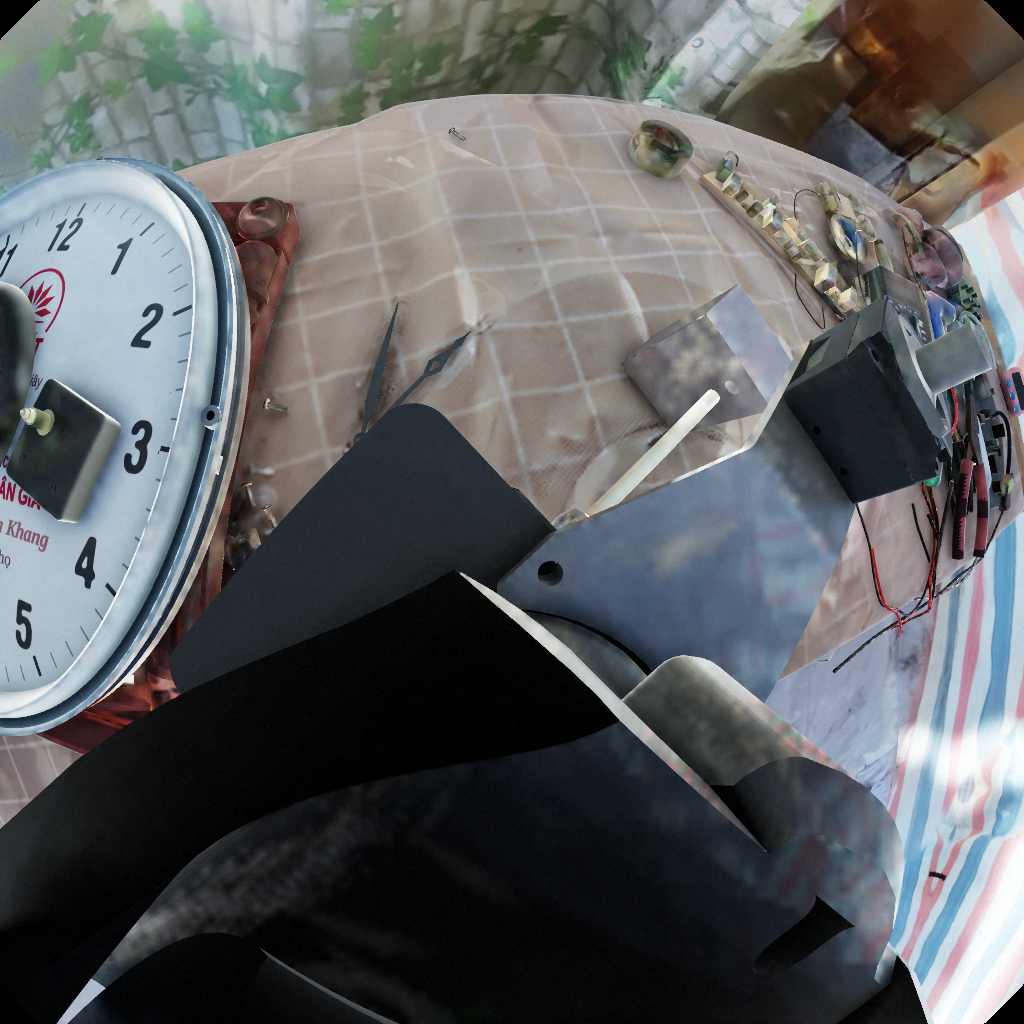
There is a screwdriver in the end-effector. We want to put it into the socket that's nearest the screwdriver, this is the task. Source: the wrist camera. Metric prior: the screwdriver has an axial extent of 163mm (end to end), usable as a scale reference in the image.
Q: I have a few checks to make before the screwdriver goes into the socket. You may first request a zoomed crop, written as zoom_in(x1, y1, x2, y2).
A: zoom_in(670, 340, 770, 440)
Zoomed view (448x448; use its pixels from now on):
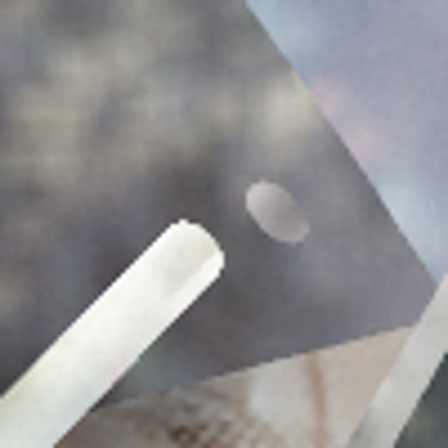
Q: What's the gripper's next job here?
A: Move the screwdriver 3.6 mm right. Then slide it straight in.
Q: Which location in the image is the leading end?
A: (195, 248)
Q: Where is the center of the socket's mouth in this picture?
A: (276, 213)
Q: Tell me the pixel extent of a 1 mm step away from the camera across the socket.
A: 6.5
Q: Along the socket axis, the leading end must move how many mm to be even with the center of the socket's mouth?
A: 10.8 mm
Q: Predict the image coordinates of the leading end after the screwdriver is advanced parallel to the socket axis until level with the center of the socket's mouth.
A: (250, 187)
